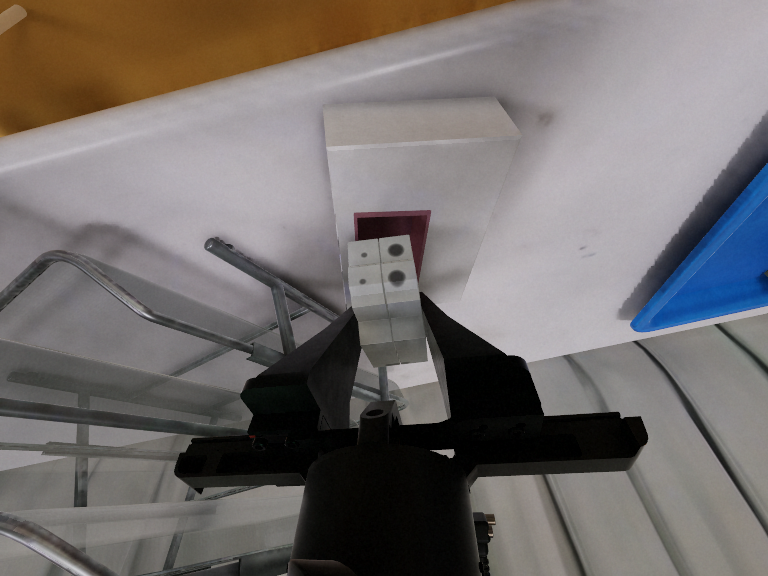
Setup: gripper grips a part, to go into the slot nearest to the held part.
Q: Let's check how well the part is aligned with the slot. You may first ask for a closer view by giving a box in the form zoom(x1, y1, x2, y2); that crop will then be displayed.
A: zoom(290, 190, 530, 430)
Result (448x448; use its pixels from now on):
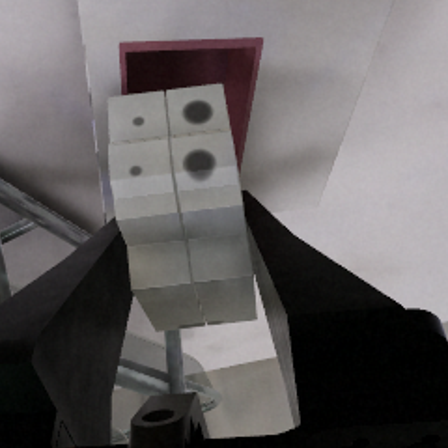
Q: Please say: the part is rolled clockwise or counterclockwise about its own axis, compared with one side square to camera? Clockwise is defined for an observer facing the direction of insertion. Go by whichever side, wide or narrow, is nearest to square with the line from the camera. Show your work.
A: Across its leading end, its midline runs from (131, 161) to (230, 146)
Square to the camera, that would run from (131, 160) to (230, 148)
So it's rolled about 4° counterclockwise
Answer: Counterclockwise
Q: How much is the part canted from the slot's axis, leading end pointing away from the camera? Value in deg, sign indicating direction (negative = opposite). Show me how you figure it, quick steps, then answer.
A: If it were straight, the part would be seen about 52° from end-on
It's seen about 56° from end-on
Its rear end leans 56 - 52 = 4° farther from the camera, so its leading end points closer to the camera
Answer: -4
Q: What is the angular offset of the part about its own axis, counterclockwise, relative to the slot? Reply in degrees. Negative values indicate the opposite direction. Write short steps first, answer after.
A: Across its leading end, its midline runs from (131, 161) to (230, 146)
Matched to the slot, that would run from (130, 157) to (229, 151)
So it's rolled about 10° counterclockwise
Answer: 10
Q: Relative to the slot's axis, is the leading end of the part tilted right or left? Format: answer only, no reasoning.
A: Right
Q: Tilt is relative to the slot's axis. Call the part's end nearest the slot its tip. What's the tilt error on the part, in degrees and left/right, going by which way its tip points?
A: 4° right
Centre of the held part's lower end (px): (180, 154)
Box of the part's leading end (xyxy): [106, 76, 236, 211]
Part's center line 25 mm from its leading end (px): (188, 221)
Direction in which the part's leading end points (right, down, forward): [-0.10, -0.85, 0.52]
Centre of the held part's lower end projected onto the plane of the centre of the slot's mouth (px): (177, 139)
